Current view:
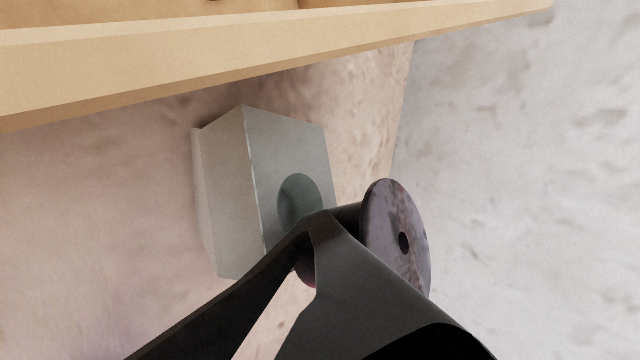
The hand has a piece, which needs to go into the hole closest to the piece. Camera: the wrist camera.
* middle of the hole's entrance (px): (303, 207)
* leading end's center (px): (317, 248)
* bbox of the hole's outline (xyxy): [276, 172, 323, 243]
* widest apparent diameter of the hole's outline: 71 px
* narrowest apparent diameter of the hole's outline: 46 px
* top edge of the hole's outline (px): (301, 173)
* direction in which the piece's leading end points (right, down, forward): [-0.71, 0.25, 0.66]
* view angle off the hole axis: 50°
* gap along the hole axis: 9.3 mm
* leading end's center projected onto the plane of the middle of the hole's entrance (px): (302, 248)
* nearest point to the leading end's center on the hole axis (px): (316, 205)
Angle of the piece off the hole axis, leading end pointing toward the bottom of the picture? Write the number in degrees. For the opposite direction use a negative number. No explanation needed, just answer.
4
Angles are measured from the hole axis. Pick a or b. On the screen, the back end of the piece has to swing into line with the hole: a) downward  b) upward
a
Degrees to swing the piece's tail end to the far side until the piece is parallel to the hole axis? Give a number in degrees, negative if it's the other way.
8
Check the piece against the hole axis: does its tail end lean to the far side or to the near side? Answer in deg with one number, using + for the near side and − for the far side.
8
